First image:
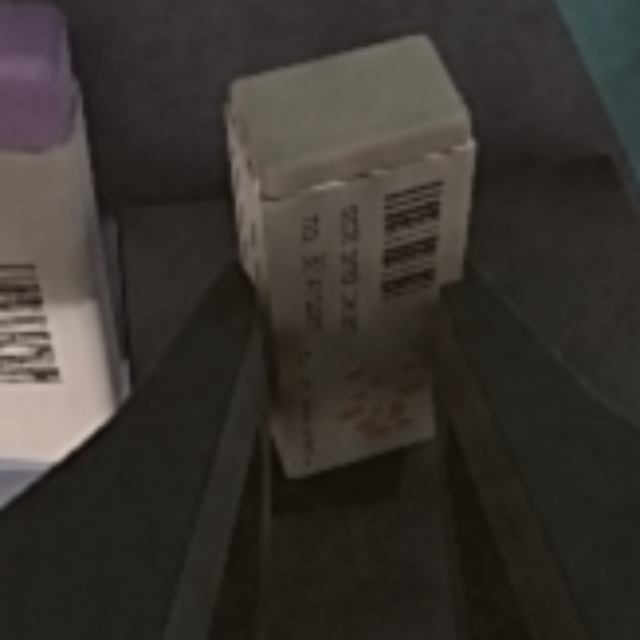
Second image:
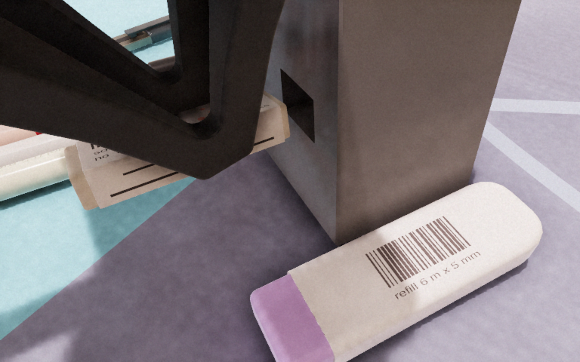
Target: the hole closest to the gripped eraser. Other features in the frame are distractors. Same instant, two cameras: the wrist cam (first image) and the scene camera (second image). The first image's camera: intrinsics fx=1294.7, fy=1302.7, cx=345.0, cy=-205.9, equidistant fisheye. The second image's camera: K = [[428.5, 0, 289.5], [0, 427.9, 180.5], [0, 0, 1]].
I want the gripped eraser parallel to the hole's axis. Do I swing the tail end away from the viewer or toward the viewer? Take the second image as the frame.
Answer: away

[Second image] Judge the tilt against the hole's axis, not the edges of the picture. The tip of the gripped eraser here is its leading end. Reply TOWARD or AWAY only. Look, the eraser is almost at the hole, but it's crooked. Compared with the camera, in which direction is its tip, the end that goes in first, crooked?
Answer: AWAY

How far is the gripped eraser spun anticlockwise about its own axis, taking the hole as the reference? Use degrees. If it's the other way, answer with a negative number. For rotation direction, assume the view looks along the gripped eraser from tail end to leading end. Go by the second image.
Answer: 8

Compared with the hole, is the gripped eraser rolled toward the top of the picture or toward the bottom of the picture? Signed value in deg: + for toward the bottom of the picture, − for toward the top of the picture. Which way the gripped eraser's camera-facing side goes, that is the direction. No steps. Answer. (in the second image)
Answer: -8

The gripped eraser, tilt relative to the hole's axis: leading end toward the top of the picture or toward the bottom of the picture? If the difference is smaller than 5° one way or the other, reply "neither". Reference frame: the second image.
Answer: neither

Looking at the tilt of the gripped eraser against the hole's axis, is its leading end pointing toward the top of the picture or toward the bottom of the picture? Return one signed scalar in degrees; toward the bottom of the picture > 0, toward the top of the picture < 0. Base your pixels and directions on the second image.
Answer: -1

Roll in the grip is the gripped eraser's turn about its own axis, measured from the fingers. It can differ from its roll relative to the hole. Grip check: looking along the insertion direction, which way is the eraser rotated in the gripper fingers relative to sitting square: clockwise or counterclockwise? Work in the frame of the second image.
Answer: Counterclockwise

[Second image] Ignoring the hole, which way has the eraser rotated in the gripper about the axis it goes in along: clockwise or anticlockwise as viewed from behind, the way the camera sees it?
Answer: anticlockwise

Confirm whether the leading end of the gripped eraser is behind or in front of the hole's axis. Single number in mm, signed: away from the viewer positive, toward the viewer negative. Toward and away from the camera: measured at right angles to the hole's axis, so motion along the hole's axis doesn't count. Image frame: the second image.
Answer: 0.4
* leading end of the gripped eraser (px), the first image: (350, 422)
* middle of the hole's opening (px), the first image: (343, 450)
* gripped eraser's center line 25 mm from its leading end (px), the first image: (349, 293)
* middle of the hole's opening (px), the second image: (297, 105)
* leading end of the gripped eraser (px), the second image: (275, 111)
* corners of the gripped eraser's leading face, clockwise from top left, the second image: (260, 86), (287, 103), (291, 137), (265, 117)
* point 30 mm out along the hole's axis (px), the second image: (188, 138)
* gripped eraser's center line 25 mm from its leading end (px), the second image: (184, 141)
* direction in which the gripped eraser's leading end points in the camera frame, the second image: [0.87, -0.35, 0.34]
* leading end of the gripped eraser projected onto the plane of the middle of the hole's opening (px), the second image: (296, 104)
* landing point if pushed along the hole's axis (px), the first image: (346, 449)
